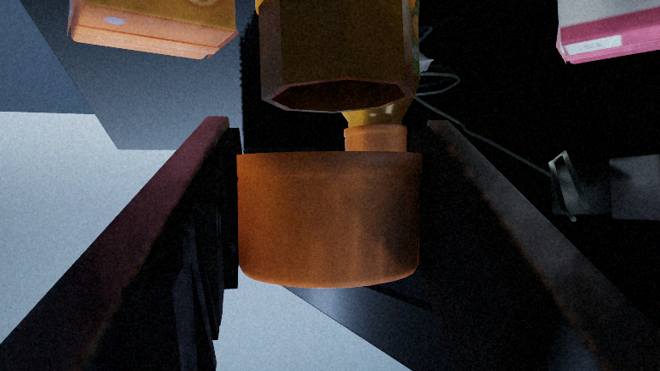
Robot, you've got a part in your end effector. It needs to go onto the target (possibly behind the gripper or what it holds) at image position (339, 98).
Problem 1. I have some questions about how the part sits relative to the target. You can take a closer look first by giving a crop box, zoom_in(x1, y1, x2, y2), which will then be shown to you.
zoom_in(150, 51, 470, 371)
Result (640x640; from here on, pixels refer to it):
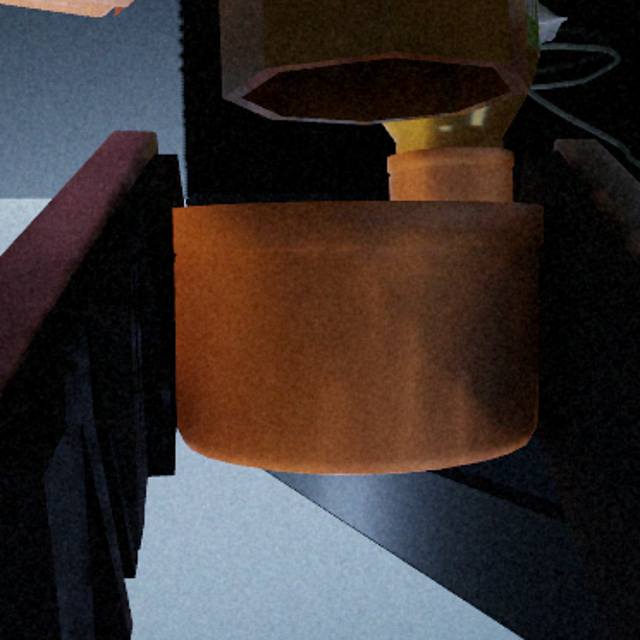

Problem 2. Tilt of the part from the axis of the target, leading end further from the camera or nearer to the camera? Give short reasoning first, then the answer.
If it were straight, the part would be seen about 85° from end-on
It's seen about 88° from end-on
Its back end leans 88 - 85 = 3° further from the camera, so its leading end points nearer to the camera
=> Nearer

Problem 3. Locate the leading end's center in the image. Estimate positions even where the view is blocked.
[355, 209]

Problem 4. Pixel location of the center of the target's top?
[379, 96]

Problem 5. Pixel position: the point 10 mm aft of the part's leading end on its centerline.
[356, 328]

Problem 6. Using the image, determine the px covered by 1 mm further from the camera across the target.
2.6

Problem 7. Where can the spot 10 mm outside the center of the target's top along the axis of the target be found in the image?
[383, 214]

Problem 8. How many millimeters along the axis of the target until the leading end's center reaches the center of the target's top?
9.4 mm

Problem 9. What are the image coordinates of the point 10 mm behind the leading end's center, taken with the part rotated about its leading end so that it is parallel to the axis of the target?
[359, 328]

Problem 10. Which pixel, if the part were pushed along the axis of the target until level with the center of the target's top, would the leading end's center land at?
[351, 98]
